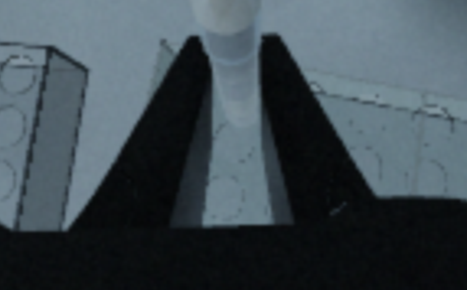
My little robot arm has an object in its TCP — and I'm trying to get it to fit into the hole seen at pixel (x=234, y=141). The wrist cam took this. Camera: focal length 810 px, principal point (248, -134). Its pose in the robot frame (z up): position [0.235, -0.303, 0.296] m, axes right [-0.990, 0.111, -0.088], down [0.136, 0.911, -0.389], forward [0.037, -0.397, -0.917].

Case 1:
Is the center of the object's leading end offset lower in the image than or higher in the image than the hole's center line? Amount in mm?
6.2 mm higher
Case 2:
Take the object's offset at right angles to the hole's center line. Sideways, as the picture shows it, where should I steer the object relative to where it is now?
Further left
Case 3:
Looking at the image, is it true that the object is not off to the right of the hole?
No
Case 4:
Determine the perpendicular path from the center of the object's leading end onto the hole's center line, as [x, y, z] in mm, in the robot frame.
[5.9, 5.6, 0.0]
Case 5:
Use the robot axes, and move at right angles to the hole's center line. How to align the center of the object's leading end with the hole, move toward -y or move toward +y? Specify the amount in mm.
5.6 mm +y
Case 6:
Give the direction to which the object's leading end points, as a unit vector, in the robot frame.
[0.08, 0.02, -1.00]
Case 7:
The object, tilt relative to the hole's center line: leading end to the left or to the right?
Left
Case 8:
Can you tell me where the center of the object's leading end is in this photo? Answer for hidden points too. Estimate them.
(242, 109)
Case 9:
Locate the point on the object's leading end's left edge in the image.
(224, 109)
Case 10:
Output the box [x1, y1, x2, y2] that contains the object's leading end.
[224, 90, 260, 127]
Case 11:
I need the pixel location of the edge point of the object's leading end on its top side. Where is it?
(242, 90)
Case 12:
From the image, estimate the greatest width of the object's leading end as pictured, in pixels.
37
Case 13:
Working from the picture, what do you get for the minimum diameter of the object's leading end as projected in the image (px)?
35
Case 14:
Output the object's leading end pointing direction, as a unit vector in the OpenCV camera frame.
[0.02, 0.42, 0.91]
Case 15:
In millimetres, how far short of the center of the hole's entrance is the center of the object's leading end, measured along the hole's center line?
Unclear when looking along the axis: roughly 7 to 33 mm. A side view would help.
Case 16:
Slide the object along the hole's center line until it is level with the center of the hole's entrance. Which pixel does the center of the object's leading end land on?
(251, 119)
